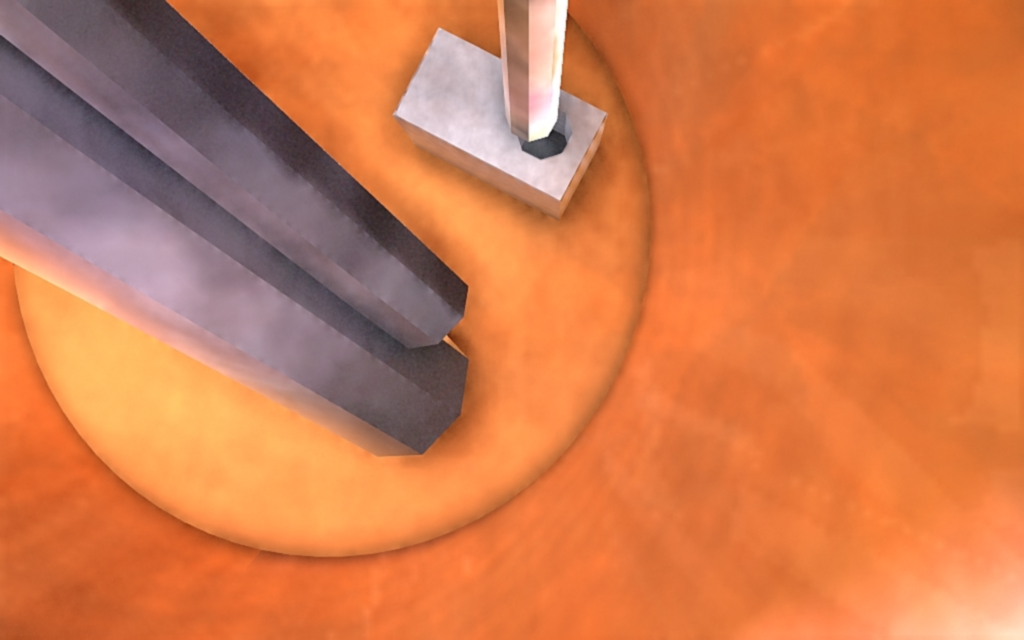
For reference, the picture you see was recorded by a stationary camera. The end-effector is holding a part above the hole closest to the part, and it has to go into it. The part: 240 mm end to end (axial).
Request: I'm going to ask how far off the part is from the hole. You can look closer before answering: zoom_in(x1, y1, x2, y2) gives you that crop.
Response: zoom_in(440, 0, 670, 230)
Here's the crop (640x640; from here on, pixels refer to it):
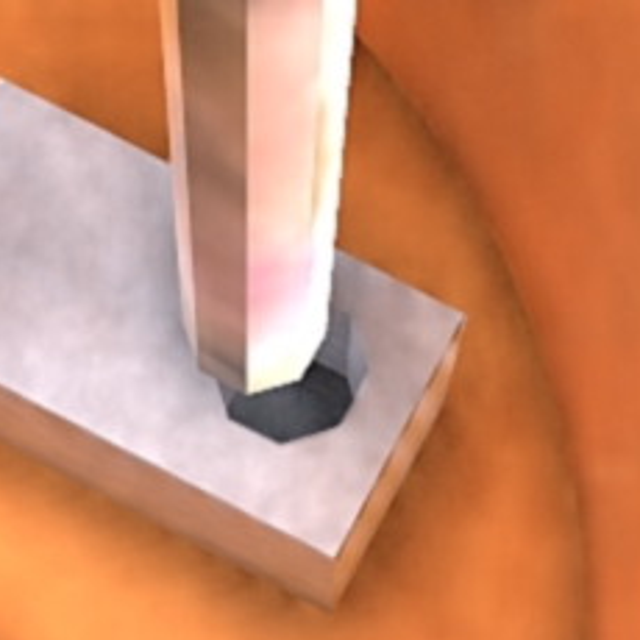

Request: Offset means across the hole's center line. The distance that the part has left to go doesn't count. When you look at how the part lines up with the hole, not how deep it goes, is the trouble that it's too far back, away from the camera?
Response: Yes

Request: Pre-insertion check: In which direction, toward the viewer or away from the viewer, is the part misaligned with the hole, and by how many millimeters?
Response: Away from the viewer, 2.6 mm

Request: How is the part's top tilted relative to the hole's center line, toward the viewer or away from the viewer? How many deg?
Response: 7.6 degrees away

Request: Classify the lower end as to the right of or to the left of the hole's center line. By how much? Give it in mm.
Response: 2.4 mm left

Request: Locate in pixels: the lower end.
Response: (254, 328)

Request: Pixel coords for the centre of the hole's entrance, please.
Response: (289, 366)

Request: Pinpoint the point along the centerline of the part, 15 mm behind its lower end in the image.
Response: (250, 227)

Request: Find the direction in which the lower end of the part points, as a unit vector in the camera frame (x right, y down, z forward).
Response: [0.05, 0.14, 0.99]

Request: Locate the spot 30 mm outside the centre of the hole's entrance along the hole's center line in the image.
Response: (285, 217)

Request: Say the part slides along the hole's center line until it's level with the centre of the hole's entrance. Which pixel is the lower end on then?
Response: (254, 334)
